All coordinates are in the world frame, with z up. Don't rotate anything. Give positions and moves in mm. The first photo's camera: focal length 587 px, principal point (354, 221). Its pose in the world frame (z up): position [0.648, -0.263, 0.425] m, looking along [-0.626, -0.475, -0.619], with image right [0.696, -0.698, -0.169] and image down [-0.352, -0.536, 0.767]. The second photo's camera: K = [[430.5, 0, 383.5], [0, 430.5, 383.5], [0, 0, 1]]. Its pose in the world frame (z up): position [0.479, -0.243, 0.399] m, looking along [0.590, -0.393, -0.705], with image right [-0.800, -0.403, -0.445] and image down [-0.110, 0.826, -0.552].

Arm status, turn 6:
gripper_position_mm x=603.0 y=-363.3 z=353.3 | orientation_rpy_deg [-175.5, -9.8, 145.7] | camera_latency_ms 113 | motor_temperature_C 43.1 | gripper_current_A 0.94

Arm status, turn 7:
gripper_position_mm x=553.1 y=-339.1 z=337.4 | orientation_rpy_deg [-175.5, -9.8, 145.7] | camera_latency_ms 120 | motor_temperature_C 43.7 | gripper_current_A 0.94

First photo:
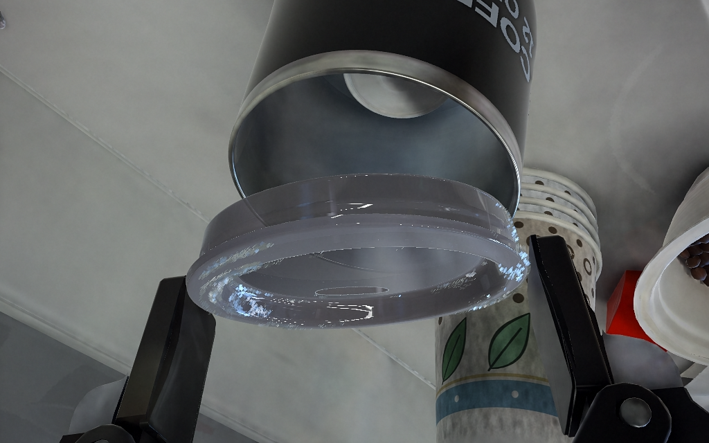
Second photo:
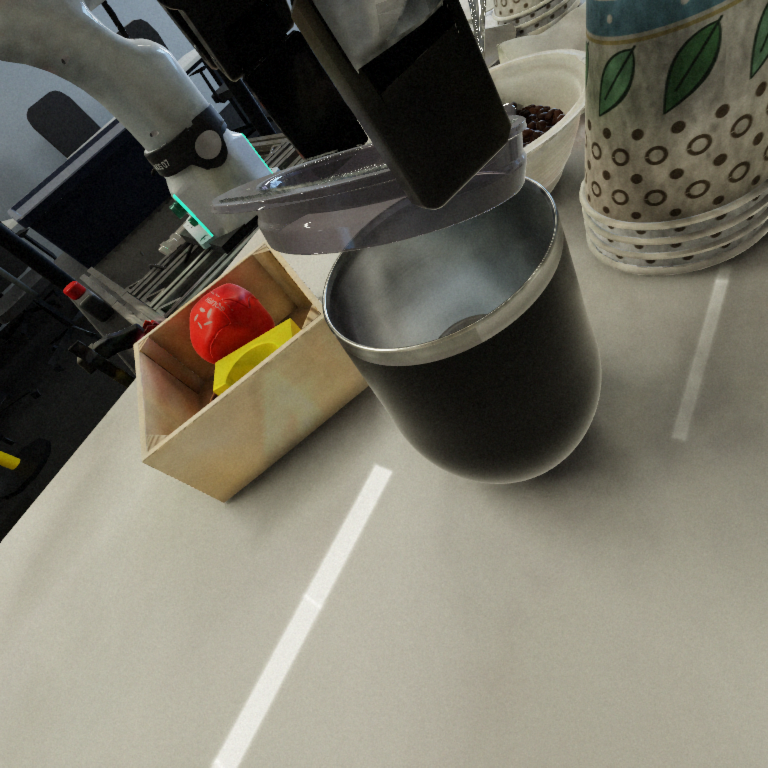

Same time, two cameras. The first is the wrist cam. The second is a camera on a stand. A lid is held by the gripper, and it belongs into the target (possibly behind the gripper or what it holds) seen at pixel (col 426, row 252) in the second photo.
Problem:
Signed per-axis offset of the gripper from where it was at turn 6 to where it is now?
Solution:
x=-49.9 y=24.2 z=-15.9
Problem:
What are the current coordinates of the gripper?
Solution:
x=553.1 y=-339.1 z=337.4
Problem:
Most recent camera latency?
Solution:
120 ms
